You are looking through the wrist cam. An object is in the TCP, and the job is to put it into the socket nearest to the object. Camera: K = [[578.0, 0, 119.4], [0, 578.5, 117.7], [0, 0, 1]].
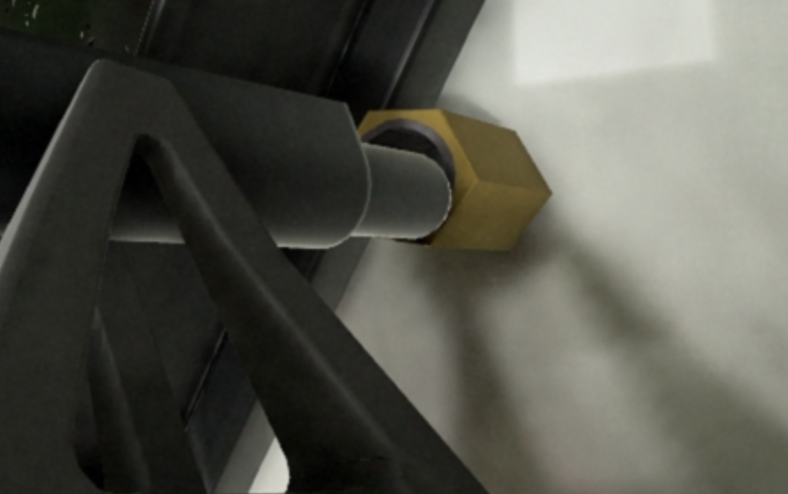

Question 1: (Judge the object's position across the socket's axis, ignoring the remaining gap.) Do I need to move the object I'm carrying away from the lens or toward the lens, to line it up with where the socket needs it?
I need to move it away from the lens.
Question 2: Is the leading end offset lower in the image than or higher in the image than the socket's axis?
Lower
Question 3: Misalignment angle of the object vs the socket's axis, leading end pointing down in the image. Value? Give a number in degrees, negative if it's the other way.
-0.6
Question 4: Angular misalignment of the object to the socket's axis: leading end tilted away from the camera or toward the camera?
Toward
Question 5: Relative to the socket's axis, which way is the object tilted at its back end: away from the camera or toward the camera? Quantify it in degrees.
Away, 4.0 degrees
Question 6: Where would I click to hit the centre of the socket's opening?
(396, 174)
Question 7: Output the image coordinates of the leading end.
(410, 195)
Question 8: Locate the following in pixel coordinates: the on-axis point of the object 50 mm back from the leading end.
(263, 177)
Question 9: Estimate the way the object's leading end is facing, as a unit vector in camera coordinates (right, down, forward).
[0.86, 0.14, 0.48]
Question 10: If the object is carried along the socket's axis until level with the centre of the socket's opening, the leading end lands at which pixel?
(429, 197)
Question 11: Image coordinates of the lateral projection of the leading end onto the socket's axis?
(378, 171)
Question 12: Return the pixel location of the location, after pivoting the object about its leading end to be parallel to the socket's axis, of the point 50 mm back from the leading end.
(275, 177)
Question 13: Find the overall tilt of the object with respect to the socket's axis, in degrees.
4.1 degrees
